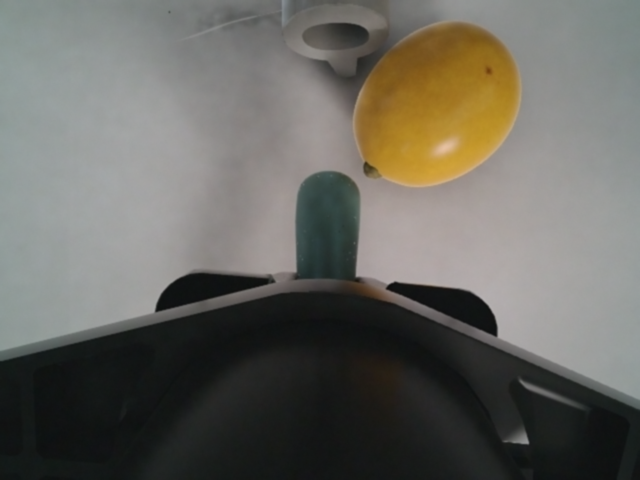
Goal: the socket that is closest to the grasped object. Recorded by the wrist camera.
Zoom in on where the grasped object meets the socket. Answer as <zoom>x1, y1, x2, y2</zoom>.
<zoom>110, 0, 460, 350</zoom>
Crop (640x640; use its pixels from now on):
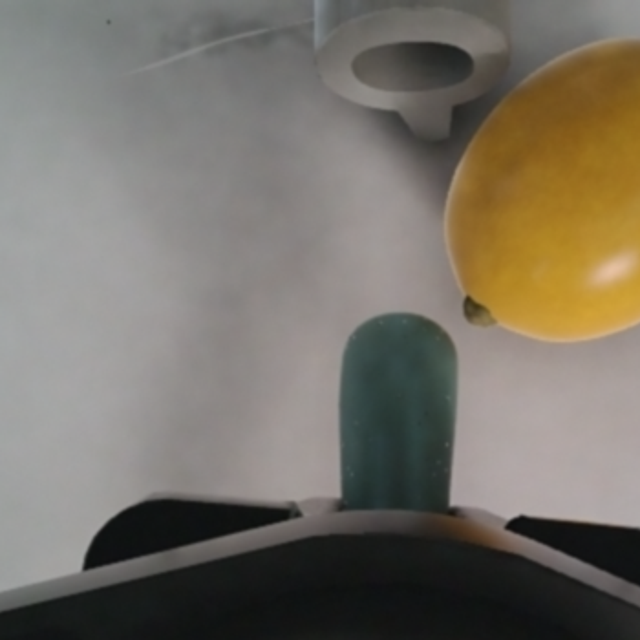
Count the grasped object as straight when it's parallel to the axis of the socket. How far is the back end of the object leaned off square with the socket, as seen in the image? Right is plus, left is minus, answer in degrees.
-3.5°
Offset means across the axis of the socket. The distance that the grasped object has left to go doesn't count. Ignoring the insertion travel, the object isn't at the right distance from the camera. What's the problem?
It's too close to the camera.
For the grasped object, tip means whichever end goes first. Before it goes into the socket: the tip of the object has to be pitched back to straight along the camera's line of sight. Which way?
Toward the lens
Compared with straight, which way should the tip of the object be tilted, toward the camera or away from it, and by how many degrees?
Toward the camera, 3.5°
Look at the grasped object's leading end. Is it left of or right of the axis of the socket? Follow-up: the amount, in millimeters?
Left, 2.0 mm
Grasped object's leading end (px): (403, 313)
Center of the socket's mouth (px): (413, 68)
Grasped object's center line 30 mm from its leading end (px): (394, 457)
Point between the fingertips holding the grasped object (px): (393, 552)
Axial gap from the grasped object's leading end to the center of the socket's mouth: 51.5 mm
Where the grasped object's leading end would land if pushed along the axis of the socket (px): (403, 62)
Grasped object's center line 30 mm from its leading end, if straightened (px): (403, 457)
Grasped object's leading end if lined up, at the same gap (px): (412, 315)
